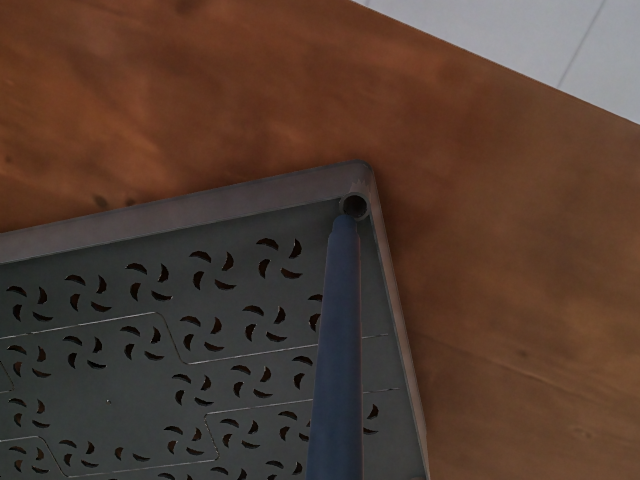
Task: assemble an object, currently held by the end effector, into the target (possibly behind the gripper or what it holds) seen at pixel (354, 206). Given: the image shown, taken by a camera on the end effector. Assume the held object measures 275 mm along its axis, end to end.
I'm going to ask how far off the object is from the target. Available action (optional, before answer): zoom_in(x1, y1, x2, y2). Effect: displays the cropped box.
zoom_in(290, 190, 390, 290)
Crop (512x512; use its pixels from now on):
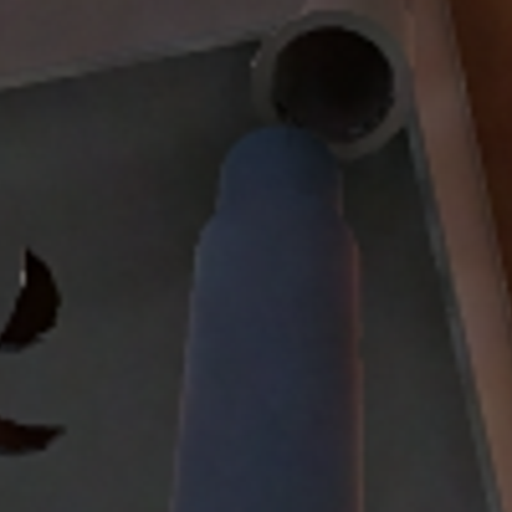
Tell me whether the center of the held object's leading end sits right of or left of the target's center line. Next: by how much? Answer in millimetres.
4.3 mm left
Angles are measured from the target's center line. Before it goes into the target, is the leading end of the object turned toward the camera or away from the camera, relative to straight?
toward
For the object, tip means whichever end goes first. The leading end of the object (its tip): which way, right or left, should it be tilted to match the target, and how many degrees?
Right, 1.9°
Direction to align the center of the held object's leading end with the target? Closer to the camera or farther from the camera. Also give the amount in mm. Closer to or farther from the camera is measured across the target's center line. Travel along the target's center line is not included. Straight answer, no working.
9.8 mm closer
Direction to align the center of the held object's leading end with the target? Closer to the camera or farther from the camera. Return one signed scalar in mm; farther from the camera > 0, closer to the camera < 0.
-9.8
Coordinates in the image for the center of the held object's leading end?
[280, 180]
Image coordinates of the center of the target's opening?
[332, 86]
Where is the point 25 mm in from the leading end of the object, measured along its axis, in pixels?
[276, 296]
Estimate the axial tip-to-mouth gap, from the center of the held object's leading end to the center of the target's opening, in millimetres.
2.7
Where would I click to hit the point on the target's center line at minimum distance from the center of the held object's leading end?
[331, 95]
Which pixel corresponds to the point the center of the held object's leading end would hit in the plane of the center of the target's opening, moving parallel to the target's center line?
[281, 170]
